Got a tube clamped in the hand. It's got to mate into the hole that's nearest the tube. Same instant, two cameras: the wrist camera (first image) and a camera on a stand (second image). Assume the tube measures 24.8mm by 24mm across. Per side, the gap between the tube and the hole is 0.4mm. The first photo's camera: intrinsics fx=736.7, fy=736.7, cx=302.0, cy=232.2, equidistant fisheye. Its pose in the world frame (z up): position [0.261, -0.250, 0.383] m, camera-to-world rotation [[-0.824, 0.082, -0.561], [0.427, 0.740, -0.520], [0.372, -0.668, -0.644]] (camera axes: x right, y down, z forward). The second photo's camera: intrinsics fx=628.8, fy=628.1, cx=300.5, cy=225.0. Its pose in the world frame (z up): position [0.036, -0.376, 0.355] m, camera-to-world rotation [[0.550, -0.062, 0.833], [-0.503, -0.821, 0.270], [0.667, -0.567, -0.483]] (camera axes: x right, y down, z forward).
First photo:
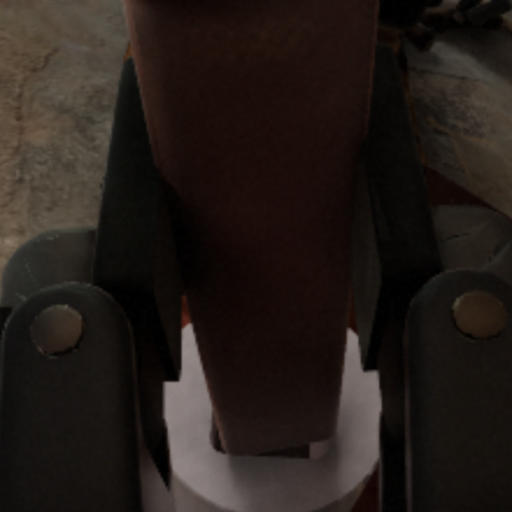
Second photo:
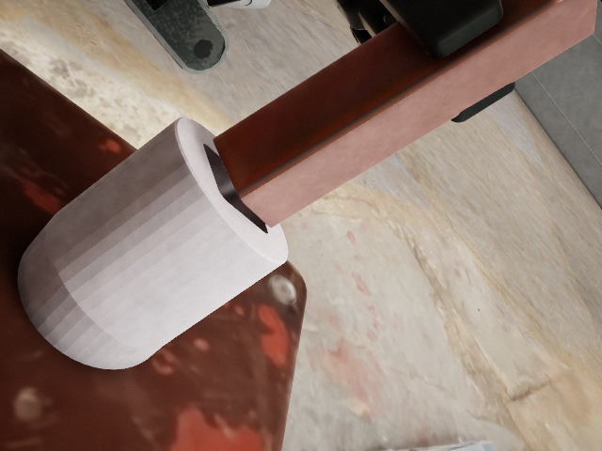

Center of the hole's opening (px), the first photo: x=271, y=401
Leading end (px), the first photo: x=271, y=396
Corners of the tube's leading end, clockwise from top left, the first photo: x=206, y=355, x=314, y=336, x=340, y=438, x=224, y=459
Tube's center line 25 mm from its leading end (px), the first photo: x=266, y=337
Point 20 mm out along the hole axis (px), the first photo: x=278, y=357
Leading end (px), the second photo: x=242, y=184
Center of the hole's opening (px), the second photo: x=235, y=188
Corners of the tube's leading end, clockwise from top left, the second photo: x=209, y=135, x=244, y=170, x=273, y=231, x=239, y=200
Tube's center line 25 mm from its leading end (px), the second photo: x=314, y=140
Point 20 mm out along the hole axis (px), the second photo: x=289, y=149
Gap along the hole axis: 2.4 mm
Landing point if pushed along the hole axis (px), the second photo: x=236, y=189
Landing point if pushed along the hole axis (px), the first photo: x=270, y=400
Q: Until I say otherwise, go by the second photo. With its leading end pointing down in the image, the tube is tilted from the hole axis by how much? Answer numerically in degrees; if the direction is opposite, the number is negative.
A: -4
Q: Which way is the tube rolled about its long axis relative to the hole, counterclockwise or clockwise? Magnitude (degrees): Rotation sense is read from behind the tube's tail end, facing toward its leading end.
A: 13° counterclockwise
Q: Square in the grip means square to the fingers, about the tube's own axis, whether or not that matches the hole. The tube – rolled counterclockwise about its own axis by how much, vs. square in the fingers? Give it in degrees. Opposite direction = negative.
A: 8
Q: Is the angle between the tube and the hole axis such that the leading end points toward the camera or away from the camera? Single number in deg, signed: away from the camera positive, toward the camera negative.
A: -4
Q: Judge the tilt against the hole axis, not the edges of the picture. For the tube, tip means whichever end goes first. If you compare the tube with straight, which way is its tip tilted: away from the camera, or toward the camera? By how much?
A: Toward the camera, 4 degrees
